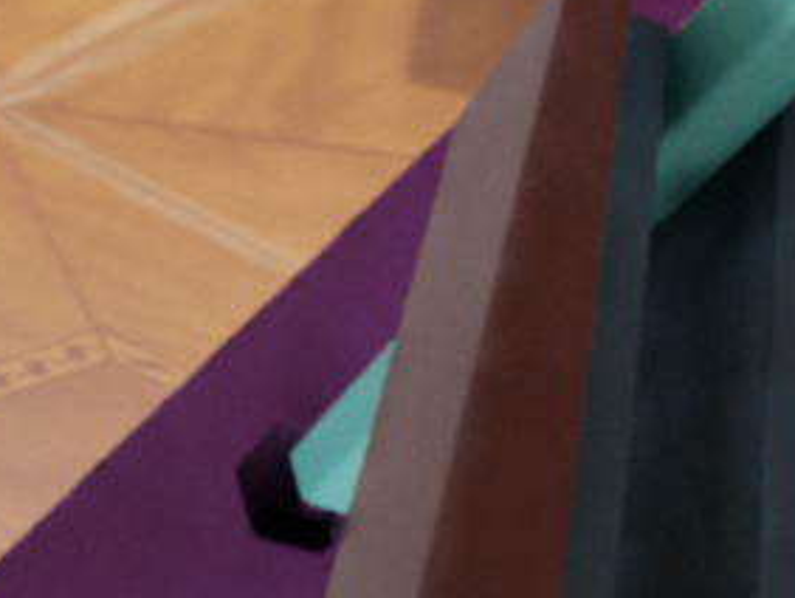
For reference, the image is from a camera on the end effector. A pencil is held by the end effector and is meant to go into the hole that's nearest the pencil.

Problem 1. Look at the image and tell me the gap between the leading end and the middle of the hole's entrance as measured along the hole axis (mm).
10.8
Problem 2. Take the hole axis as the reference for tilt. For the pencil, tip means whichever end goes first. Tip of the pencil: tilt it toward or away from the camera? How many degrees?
Away, 4°
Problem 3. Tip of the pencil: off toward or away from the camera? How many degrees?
Toward, 4°
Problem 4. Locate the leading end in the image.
(332, 469)
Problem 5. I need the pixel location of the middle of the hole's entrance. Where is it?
(301, 486)
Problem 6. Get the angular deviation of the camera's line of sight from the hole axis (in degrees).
18
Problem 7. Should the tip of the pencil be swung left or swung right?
It should be swung right.
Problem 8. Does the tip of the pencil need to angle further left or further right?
Further right
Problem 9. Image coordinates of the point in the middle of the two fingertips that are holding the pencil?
(659, 143)
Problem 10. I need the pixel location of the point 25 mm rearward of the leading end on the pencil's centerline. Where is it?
(424, 376)
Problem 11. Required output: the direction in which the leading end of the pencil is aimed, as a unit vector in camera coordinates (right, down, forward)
[-0.36, 0.53, 0.77]
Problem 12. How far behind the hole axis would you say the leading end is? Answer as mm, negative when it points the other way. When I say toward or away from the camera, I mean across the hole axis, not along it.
-1.2
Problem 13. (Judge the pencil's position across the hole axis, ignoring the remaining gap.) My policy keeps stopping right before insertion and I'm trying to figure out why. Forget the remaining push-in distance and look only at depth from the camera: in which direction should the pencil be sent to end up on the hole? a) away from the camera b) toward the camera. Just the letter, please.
a
